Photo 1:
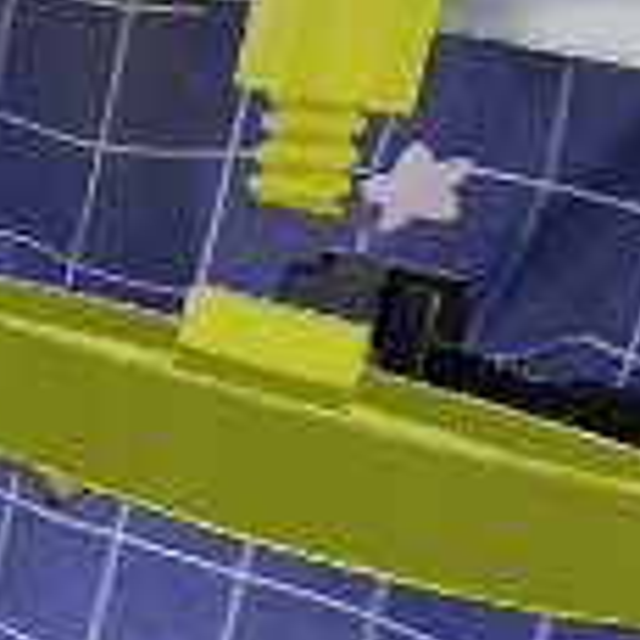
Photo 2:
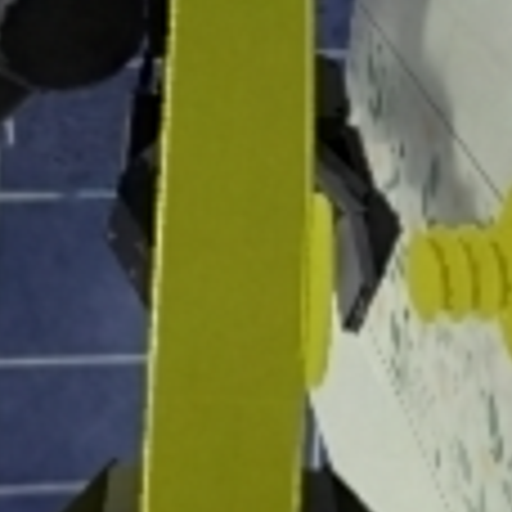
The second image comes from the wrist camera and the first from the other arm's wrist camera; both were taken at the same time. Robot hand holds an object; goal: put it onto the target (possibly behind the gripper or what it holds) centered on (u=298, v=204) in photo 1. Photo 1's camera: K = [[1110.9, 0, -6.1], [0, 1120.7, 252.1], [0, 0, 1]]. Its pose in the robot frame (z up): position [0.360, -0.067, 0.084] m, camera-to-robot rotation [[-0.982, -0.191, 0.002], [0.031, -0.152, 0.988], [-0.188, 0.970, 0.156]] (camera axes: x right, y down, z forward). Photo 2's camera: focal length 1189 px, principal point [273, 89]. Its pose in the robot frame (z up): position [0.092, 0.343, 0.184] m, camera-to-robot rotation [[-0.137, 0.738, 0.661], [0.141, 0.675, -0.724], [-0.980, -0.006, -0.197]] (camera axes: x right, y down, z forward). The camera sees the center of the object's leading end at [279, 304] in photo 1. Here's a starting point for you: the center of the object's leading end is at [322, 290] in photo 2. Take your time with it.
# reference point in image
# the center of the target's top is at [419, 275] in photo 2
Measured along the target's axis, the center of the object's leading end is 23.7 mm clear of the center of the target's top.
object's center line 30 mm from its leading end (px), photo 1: [247, 430]
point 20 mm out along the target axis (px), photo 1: [277, 291]
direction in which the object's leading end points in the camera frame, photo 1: [0.24, -0.97, -0.03]
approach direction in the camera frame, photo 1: [0.19, -0.97, -0.16]
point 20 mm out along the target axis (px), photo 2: [332, 278]
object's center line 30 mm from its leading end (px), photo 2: [183, 284]
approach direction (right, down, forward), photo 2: [0.98, 0.01, 0.20]
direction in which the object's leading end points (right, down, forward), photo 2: [1.00, 0.05, 0.07]
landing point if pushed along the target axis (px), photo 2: [427, 287]
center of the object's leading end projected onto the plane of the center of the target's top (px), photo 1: [303, 204]
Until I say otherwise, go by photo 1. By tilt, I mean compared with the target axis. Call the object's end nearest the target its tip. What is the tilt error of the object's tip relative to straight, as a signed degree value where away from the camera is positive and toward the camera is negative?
+7.9°
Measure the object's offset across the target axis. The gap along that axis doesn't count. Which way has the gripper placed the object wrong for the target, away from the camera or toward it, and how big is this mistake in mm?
Away from the camera, 5.7 mm.
